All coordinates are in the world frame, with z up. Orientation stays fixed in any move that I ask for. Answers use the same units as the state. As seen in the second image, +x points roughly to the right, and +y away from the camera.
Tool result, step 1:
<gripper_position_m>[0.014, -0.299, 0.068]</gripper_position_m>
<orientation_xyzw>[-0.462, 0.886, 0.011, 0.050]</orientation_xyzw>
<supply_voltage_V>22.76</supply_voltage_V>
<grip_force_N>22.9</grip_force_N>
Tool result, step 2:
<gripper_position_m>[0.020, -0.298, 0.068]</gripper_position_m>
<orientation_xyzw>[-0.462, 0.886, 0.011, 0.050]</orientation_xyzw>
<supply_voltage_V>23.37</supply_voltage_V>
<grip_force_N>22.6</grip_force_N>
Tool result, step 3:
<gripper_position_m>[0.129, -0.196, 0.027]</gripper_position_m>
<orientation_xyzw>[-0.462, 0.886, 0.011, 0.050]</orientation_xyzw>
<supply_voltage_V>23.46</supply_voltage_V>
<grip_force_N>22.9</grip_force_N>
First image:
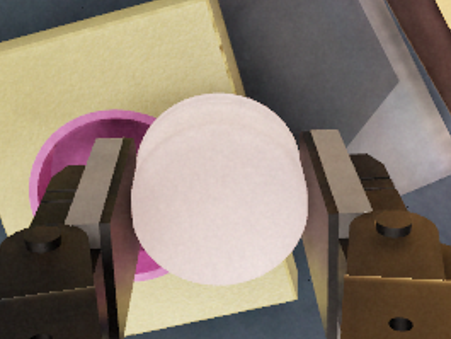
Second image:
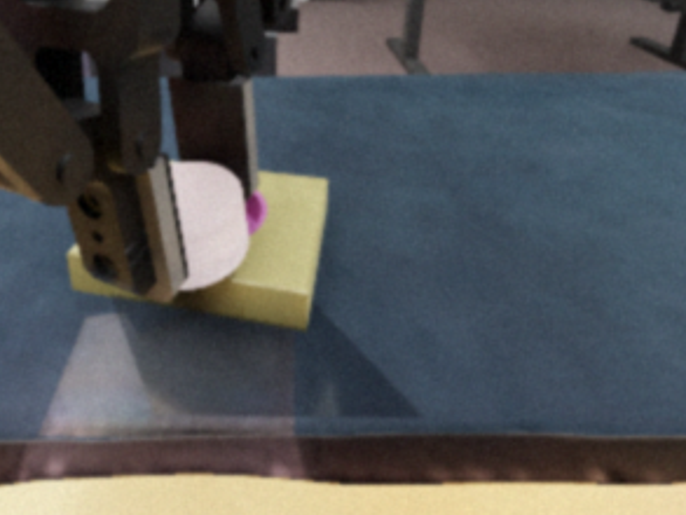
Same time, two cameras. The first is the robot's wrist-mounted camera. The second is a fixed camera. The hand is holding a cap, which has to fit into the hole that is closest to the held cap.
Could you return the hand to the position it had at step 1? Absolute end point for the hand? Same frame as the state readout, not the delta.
[0.014, -0.299, 0.068]
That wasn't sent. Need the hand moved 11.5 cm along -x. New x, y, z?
[0.014, -0.196, 0.027]
